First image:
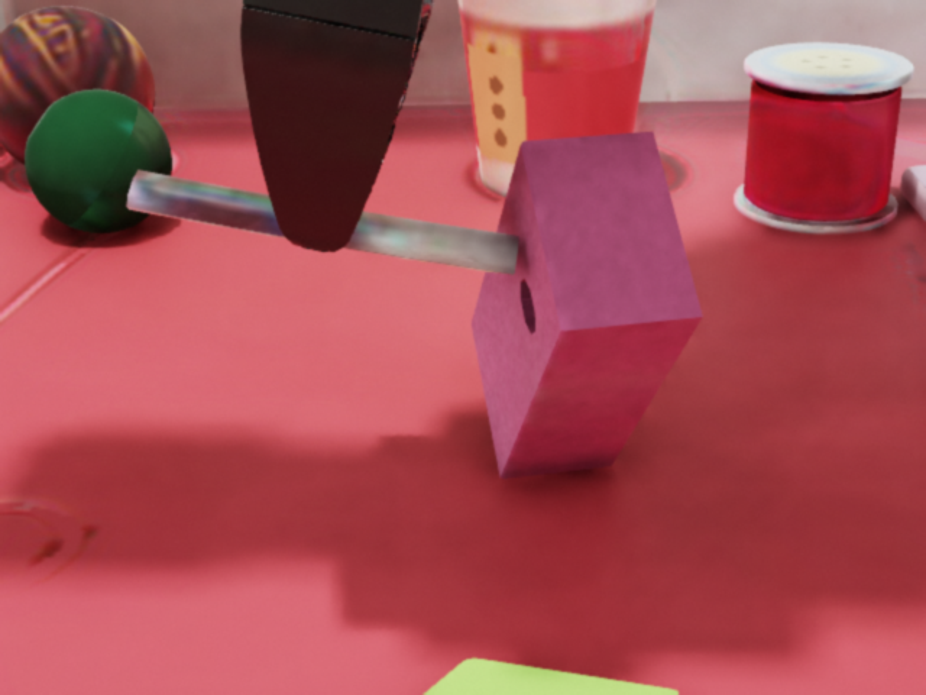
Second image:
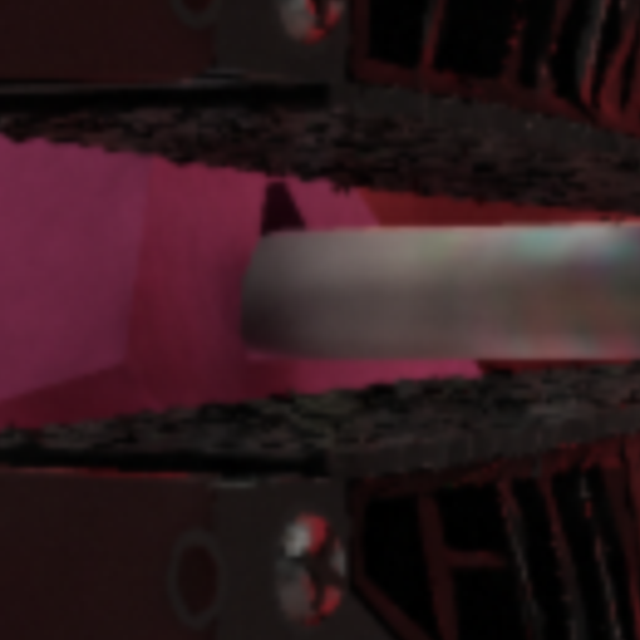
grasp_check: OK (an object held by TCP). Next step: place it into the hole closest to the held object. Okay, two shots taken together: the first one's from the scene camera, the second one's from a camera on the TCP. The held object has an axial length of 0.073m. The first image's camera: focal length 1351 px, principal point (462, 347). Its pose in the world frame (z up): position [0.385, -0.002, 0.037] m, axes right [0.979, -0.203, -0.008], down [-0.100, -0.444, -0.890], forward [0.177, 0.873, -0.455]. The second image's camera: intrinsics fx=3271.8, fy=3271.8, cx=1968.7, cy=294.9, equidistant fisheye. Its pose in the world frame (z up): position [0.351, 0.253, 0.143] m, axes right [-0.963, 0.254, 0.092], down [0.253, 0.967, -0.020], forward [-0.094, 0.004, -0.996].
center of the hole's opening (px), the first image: (527, 306)
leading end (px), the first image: (516, 255)
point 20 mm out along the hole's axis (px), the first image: (423, 316)
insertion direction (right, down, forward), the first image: [0.98, -0.10, 0.18]
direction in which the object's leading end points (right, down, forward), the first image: [0.99, 0.17, 0.02]
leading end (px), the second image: (263, 295)
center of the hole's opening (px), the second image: (288, 261)
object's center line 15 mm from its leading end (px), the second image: (448, 295)
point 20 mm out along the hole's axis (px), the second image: (541, 186)
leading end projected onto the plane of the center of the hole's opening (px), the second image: (243, 300)
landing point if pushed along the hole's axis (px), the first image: (524, 255)

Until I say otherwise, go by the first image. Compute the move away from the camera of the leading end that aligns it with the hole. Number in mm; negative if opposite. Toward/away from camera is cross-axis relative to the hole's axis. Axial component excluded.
1.2

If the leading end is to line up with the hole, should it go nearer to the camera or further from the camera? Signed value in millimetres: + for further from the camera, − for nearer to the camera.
1.2

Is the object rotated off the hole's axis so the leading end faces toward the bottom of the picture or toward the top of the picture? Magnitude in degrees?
down, 15°

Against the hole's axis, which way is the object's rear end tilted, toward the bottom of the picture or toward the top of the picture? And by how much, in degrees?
up, 15°

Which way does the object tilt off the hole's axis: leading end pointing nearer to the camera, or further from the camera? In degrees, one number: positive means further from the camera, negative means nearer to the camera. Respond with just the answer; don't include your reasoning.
-9

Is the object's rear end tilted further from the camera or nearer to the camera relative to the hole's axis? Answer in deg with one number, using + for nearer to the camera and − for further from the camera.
-9

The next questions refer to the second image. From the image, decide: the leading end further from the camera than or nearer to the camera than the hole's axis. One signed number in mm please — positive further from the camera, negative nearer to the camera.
-9.6

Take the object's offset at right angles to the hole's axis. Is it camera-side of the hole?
Yes.
